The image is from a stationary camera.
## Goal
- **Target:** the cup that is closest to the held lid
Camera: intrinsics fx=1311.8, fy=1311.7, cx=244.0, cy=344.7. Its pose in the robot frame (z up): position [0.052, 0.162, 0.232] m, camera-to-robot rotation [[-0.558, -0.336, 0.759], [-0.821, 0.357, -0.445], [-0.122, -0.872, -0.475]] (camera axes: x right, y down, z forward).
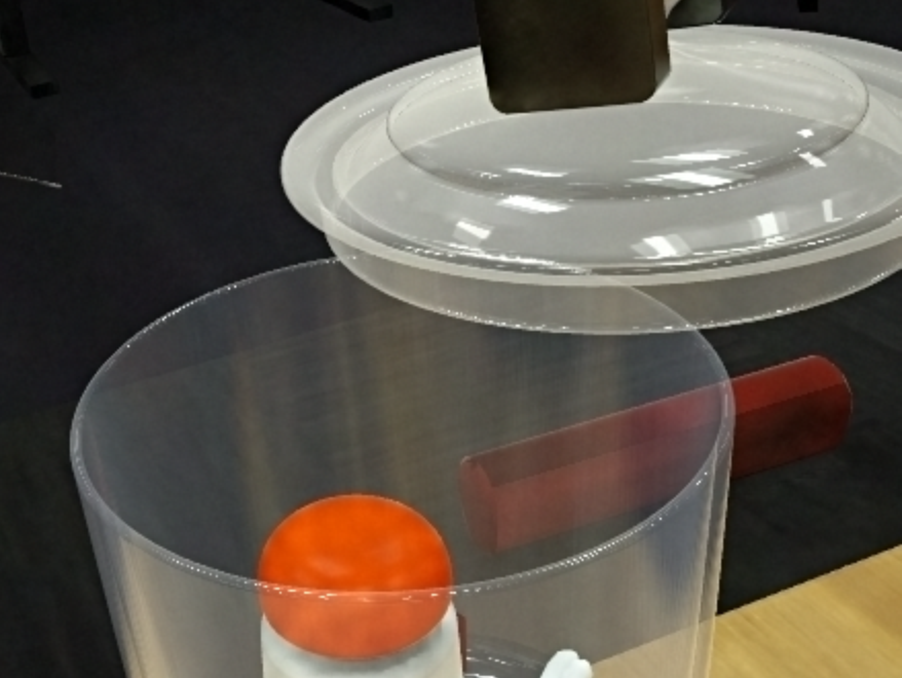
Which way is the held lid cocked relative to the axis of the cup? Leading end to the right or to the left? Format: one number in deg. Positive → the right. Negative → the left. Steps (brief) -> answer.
Leading end at [616, 197]
10 mm back along its center line: [616, 130]
If it were straight, that would be at [617, 130]
The difference has a component of 1.4 px to the left
At about 7.49 px/mm, that's 1.4 / 7.49 = 0.2 mm
Its upper end leans asin(0.2 / 10) = 1° that way, so its leading end points to the right
So: 1

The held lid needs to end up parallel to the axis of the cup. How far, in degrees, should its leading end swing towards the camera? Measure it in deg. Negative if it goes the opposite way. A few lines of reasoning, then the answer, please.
Leading end at [616, 197]
10 mm back along its center line: [616, 130]
If it were straight, that would be at [617, 130]
The difference has a component of 0.3 px further from the camera
At about 2.59 px/mm, that's 0.3 / 2.59 = 0.1 mm
Its upper end leans asin(0.1 / 10) = 1° that way, so its leading end points nearer to the camera
So: -1

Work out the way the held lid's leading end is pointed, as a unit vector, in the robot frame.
[-0.02, -0.01, -1.00]

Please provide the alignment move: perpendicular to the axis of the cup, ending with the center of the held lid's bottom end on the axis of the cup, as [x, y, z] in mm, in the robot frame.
[5.0, 39.0, 0.0]

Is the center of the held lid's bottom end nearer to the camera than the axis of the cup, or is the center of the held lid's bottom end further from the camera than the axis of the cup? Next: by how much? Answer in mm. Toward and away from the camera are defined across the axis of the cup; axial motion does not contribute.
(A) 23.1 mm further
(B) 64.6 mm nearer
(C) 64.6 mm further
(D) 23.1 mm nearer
A

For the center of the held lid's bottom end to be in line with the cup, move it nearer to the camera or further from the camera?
Nearer

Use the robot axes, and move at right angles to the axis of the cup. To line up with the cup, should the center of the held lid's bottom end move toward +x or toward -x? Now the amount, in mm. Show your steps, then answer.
Move to the right ≈ -31.9 mm, along [-0.69, -0.73, 0.00]
Move further from the camera ≈ -23.1 mm, along [0.73, -0.69, 0.00]
x: -31.9 × -0.69 + -23.1 × 0.73 = 5.1 mm
So: 5.1 mm +x

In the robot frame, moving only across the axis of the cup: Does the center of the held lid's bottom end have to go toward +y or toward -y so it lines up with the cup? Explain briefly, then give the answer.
Move to the right ≈ -31.9 mm, along [-0.69, -0.73, 0.00]
Move further from the camera ≈ -23.1 mm, along [0.73, -0.69, 0.00]
y: -31.9 × -0.73 + -23.1 × -0.69 = 39.2 mm
So: +y
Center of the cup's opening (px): [390, 388]
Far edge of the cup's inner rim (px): [406, 253]
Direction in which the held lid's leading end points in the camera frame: [0.14, 0.88, 0.46]
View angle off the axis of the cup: 59°
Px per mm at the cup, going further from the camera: 3.8
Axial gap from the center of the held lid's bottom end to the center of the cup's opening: 16.8 mm
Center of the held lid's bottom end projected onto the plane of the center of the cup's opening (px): [615, 302]
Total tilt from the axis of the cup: 1°
